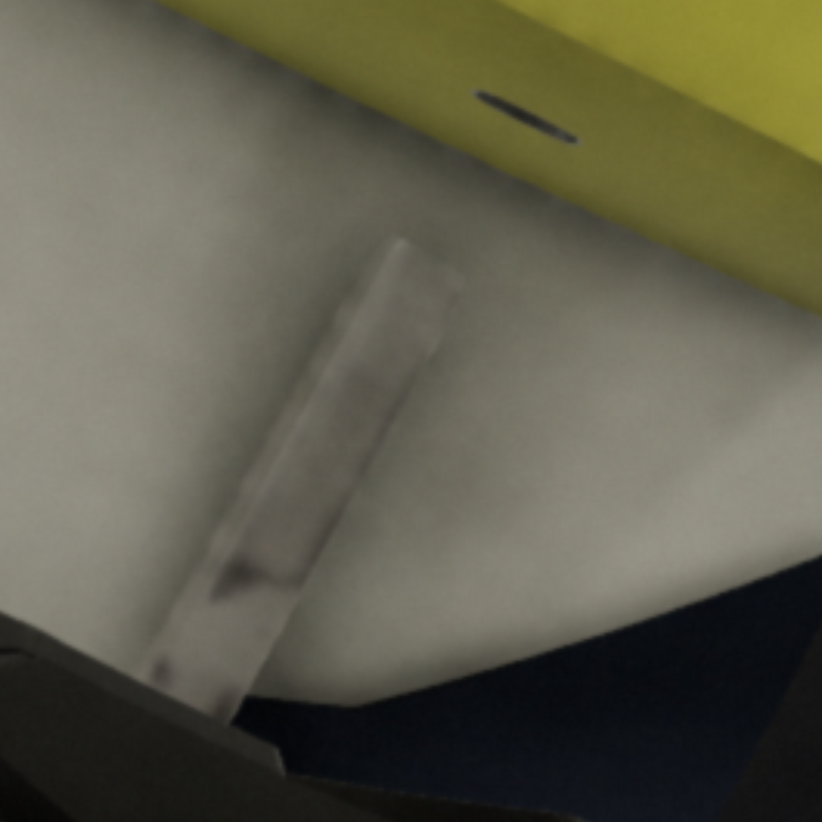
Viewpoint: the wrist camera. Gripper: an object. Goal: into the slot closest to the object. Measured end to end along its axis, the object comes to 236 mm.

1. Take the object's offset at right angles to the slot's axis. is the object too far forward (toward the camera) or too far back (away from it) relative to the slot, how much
too far back, 2.7 mm
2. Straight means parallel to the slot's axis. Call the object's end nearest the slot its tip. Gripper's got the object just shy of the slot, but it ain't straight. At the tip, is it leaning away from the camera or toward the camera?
Toward
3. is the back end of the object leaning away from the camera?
yes
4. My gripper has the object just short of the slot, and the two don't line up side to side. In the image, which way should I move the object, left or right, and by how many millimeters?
Right, 4.6 mm
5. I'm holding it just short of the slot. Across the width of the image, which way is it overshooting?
To the left.
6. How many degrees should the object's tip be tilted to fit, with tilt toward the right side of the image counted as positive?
-6.2°
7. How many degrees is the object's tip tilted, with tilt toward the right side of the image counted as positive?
6.2°
